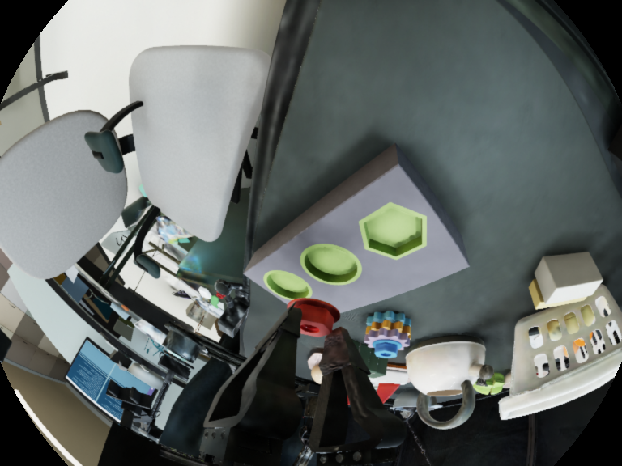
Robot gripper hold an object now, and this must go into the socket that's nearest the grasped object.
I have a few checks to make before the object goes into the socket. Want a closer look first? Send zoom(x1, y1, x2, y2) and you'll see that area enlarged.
zoom(270, 240, 390, 360)
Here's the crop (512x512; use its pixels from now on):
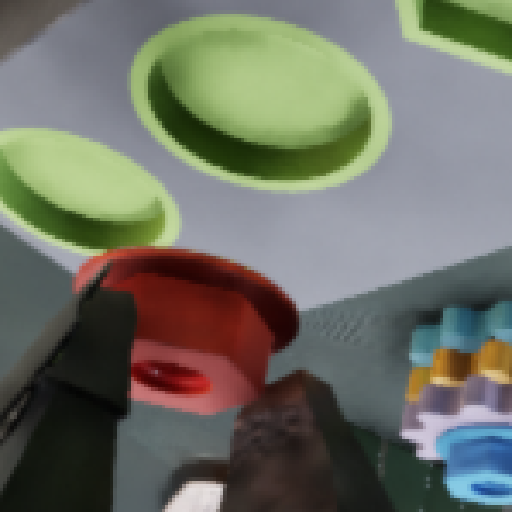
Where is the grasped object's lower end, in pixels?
[187, 302]
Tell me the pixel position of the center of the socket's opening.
[257, 111]
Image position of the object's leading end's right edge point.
[298, 325]
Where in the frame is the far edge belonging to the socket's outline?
[239, 174]
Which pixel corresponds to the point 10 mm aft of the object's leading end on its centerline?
[174, 361]
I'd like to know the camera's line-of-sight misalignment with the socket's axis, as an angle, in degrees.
52°
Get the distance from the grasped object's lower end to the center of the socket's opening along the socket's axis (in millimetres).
34.1 mm
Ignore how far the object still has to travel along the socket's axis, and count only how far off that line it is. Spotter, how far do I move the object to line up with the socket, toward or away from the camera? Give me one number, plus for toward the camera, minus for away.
+6.5 mm
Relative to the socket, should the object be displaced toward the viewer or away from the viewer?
Toward the viewer
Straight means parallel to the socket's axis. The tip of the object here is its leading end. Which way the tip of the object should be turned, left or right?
It should be turned to the right.
